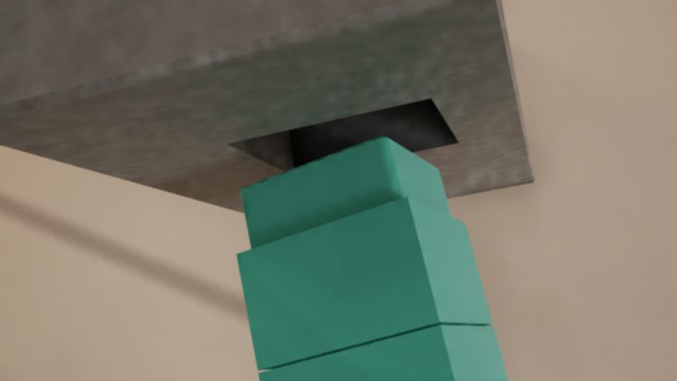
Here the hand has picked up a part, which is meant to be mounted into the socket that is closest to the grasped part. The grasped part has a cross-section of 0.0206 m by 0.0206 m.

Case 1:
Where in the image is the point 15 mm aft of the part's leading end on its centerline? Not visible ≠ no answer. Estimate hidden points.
[372, 299]
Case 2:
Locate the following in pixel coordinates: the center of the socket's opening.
[353, 143]
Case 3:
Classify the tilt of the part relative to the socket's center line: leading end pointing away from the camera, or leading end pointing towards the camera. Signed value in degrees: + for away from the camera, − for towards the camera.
6
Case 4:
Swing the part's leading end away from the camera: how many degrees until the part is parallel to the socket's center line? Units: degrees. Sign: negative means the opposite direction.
-6
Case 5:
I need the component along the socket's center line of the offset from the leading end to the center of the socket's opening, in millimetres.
3.7
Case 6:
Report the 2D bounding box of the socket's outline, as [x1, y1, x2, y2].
[226, 98, 459, 176]
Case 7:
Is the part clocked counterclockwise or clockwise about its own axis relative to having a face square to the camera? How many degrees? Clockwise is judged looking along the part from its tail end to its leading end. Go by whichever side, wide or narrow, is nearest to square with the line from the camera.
22° counterclockwise
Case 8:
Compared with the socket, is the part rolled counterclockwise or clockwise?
counterclockwise
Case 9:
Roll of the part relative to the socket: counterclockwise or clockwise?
counterclockwise
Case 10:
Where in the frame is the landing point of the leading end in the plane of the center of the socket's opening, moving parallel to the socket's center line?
[339, 147]
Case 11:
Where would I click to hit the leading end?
[343, 177]
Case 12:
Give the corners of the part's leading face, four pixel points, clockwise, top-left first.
[236, 188], [384, 132], [439, 167], [312, 211]
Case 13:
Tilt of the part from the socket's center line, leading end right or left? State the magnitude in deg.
4° left
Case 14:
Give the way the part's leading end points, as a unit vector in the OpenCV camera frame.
[-0.21, -0.94, 0.28]
